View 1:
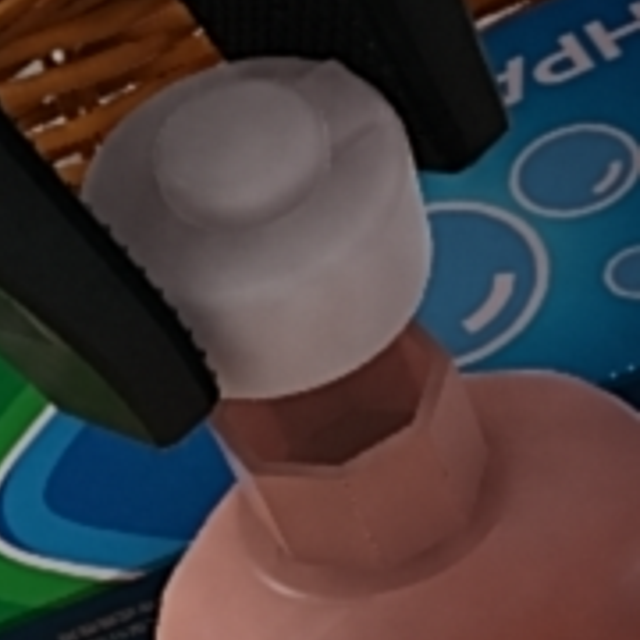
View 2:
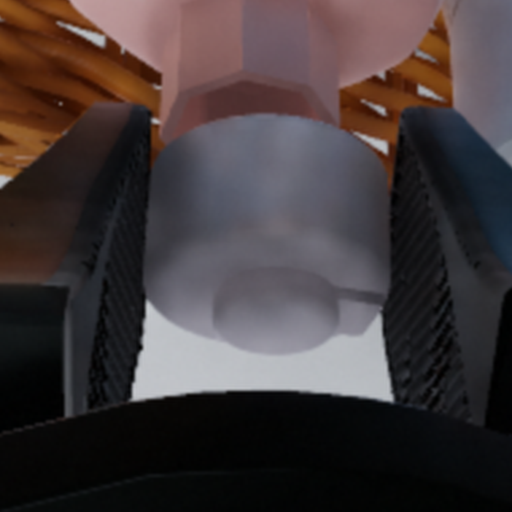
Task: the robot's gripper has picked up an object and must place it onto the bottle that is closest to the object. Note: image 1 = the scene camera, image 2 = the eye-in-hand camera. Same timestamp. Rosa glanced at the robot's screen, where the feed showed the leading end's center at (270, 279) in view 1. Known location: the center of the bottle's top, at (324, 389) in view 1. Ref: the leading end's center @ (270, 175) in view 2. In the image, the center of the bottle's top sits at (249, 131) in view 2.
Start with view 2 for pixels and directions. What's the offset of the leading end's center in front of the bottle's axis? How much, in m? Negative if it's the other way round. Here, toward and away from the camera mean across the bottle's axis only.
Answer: 0.0043
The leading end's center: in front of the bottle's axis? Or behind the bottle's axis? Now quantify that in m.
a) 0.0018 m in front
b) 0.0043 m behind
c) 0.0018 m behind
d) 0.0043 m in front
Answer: d
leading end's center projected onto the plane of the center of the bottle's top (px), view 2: (269, 106)
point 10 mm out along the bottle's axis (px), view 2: (249, 200)
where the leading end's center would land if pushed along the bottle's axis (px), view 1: (304, 352)
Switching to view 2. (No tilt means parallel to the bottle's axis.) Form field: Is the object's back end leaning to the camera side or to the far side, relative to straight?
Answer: The back end leans 8° to the far side.
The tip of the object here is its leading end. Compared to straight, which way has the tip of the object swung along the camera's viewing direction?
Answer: Toward the camera
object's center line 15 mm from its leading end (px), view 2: (266, 299)
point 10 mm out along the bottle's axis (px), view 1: (291, 315)
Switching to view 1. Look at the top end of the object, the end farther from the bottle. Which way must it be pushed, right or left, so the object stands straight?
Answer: Left
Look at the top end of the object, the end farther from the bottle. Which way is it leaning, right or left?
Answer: Right
